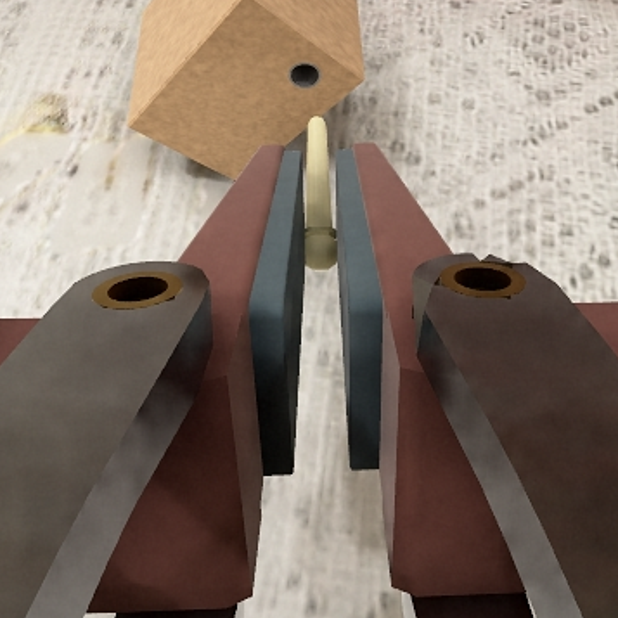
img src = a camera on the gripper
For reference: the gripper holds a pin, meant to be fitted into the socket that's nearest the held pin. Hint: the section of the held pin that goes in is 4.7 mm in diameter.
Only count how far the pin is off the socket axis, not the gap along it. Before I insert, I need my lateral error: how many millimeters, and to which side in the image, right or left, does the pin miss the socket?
2.0 mm, right
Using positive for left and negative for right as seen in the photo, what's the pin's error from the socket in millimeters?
-2.0 mm
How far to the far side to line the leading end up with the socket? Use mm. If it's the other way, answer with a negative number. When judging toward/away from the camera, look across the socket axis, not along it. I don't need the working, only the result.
3.4
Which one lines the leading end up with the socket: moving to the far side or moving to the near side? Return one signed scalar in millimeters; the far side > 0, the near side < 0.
3.4
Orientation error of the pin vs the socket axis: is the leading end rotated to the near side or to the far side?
near side
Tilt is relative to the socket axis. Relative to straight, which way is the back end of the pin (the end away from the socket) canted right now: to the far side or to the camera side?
Far side
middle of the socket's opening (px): (304, 75)
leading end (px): (316, 119)
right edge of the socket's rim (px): (319, 75)
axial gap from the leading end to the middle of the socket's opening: 15.6 mm
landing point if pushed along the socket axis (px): (314, 62)
